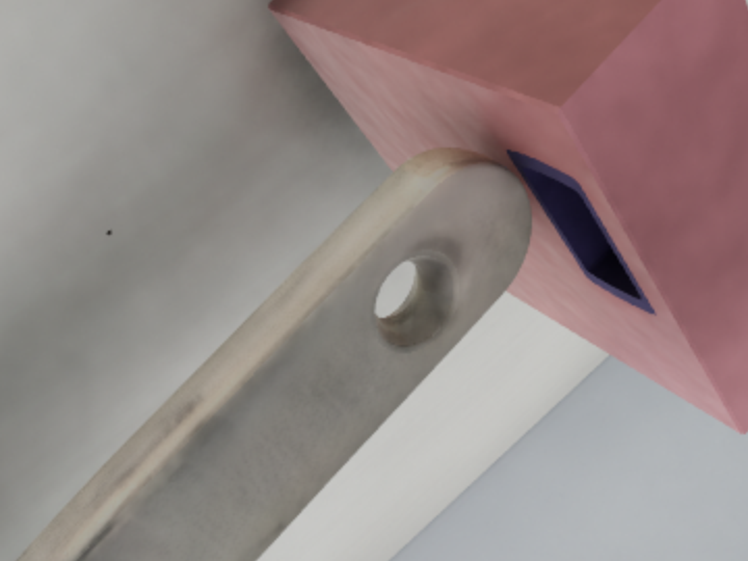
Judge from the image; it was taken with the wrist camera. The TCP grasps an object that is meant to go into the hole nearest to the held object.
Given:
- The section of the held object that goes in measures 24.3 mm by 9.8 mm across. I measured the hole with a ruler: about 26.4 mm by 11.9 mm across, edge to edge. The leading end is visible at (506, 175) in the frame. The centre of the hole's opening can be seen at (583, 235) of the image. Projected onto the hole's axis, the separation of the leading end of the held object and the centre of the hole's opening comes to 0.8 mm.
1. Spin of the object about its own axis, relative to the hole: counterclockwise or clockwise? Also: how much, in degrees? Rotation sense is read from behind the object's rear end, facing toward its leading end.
counterclockwise, 1 deg
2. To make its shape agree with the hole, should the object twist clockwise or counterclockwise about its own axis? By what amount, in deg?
clockwise, 1 deg
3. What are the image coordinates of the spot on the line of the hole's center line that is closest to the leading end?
(579, 238)
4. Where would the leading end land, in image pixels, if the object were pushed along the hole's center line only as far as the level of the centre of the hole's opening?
(509, 171)
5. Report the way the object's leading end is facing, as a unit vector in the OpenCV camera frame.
[0.68, -0.70, 0.19]
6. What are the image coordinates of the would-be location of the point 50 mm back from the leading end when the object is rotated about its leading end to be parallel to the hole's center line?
(266, 430)
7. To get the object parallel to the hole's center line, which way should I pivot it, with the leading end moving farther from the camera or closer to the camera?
closer
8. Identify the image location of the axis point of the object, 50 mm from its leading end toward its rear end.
(263, 428)
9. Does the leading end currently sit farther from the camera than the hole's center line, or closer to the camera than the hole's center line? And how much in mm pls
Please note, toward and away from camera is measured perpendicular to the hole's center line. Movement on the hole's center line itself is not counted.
farther, 0.8 mm
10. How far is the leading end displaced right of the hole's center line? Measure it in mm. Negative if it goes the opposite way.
-13.9
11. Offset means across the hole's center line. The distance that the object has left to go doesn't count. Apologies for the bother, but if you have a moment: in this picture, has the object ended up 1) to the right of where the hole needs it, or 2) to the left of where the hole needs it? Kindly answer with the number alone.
2
